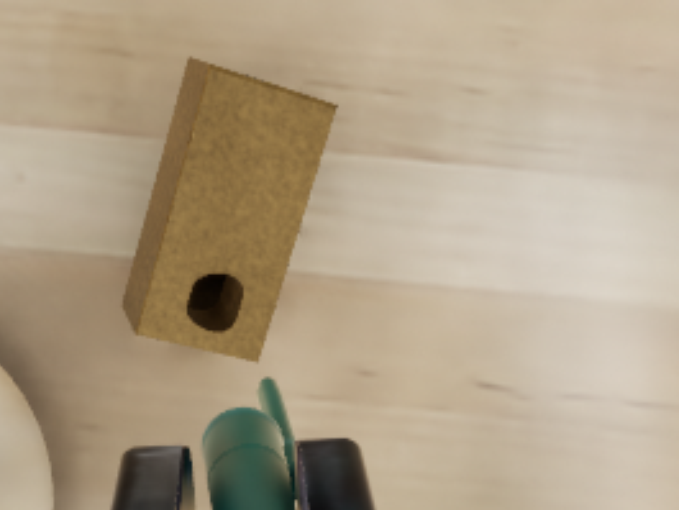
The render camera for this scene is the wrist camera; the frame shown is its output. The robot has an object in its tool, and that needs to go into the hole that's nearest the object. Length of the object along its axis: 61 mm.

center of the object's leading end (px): [266, 386]
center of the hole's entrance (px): [214, 302]
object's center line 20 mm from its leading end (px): [278, 444]
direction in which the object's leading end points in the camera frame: [-0.10, -0.38, 0.92]
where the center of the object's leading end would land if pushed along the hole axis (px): [220, 323]

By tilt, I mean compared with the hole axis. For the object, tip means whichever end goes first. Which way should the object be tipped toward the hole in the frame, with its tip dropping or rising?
dropping

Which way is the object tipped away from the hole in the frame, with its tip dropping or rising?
rising

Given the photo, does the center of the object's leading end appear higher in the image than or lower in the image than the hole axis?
lower

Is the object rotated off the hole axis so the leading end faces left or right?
right

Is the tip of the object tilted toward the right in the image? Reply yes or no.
yes

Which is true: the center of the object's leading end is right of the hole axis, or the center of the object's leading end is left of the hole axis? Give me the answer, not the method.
right

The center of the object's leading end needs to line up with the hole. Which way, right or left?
left
